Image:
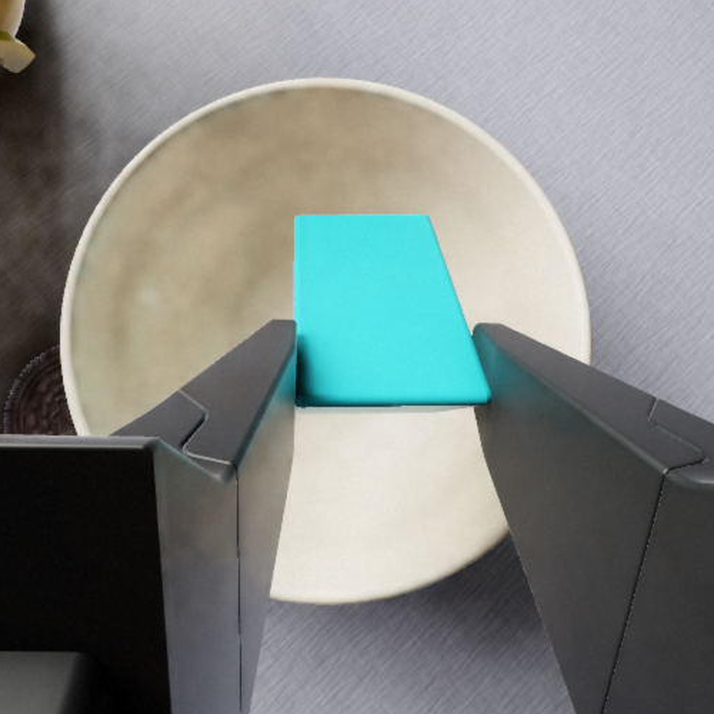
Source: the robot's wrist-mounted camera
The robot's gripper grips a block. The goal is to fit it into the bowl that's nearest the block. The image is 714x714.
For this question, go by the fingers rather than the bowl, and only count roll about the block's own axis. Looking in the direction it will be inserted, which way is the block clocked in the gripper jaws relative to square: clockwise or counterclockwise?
Counterclockwise
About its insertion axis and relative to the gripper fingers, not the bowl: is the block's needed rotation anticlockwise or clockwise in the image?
clockwise
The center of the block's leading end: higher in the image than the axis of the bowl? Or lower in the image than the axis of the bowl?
lower
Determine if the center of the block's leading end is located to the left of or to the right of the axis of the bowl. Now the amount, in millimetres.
7.0 mm right
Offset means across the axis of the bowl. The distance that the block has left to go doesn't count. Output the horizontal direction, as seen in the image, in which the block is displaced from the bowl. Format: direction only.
right
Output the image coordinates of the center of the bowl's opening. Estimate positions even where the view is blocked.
(328, 318)
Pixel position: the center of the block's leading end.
(364, 312)
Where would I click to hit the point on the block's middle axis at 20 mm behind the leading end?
(374, 291)
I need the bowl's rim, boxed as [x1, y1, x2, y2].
[70, 87, 581, 590]
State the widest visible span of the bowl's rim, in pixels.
512
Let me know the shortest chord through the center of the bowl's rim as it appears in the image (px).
502
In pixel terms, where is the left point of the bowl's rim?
(70, 318)
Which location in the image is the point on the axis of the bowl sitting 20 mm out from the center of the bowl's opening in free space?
(331, 301)
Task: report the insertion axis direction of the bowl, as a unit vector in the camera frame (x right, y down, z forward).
[-0.02, 0.22, 0.97]
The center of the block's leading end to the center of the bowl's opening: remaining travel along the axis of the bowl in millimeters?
Hard to tell when looking along the axis: probably 3 to 20 mm. A side view would help.
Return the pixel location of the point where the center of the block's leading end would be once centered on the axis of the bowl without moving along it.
(330, 307)
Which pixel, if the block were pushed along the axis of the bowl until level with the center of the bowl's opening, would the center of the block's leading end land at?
(359, 323)
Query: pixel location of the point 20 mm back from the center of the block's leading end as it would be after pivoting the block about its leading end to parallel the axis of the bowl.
(374, 291)
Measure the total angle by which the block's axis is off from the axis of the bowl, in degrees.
0
